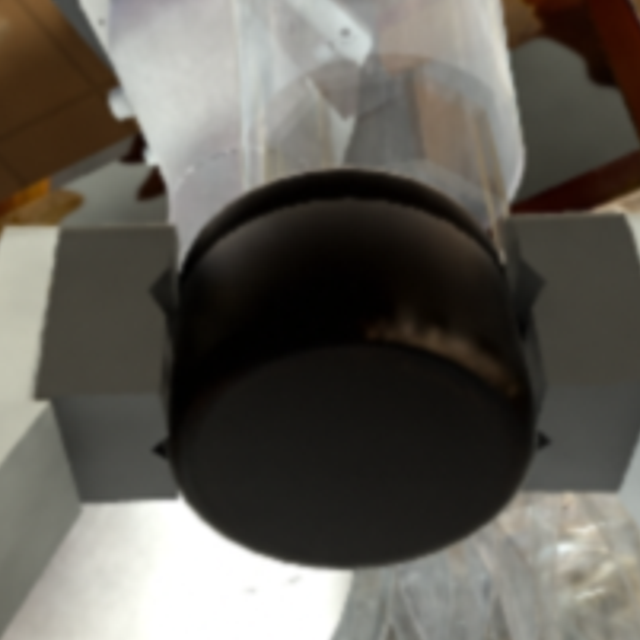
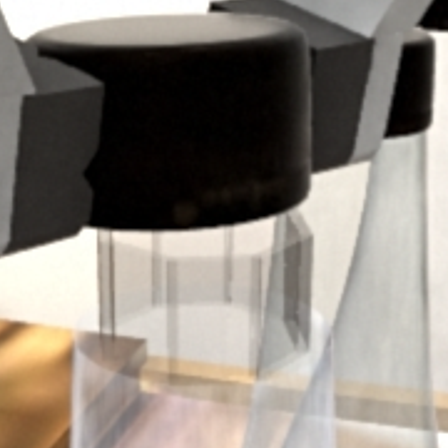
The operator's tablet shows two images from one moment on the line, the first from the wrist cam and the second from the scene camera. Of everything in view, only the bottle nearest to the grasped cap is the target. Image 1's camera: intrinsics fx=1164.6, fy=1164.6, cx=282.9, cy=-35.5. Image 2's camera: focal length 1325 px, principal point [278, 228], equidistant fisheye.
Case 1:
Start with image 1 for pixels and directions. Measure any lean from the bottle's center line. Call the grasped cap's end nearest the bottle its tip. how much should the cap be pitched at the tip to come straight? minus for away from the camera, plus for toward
+3°
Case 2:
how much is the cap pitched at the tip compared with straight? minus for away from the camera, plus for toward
-3°
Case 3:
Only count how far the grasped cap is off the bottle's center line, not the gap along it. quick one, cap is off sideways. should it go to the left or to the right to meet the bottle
to the right
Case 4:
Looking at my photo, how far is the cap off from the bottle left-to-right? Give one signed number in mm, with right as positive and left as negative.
-5 mm
